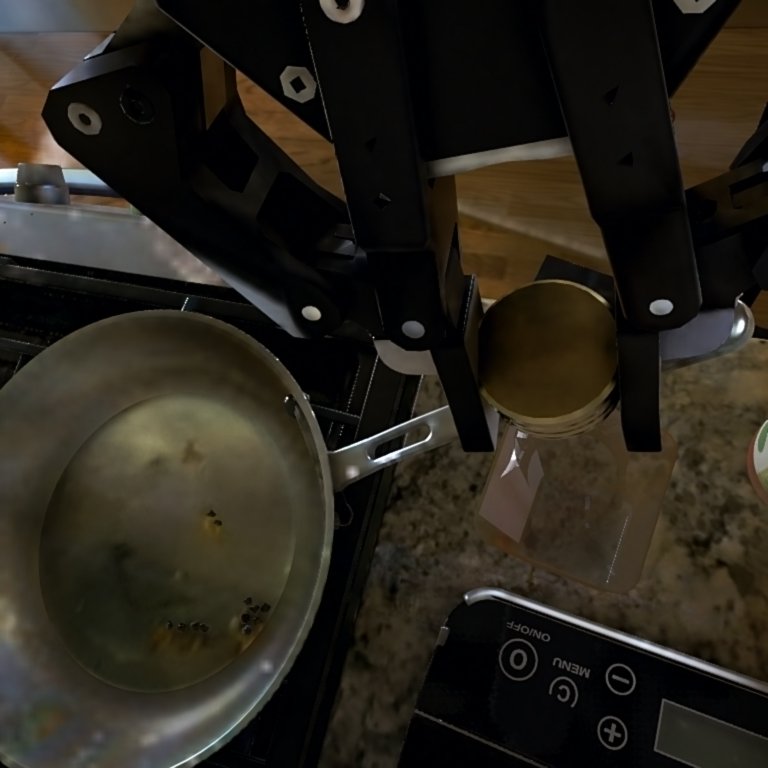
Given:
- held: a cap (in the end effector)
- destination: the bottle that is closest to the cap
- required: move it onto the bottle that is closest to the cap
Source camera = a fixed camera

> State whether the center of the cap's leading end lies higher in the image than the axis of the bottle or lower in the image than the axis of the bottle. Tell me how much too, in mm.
16.0 mm higher
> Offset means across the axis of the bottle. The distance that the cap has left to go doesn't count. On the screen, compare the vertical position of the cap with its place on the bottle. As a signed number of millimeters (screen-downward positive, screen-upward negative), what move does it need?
+16.0 mm
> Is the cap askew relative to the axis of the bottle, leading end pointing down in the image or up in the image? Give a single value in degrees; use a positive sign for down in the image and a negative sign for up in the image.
0
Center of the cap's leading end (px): (553, 372)
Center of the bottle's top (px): (571, 443)
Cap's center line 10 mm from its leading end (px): (548, 358)
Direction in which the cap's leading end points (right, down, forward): [0.35, 0.27, 0.90]
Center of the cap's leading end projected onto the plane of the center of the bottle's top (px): (553, 375)
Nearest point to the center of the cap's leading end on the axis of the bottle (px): (570, 441)
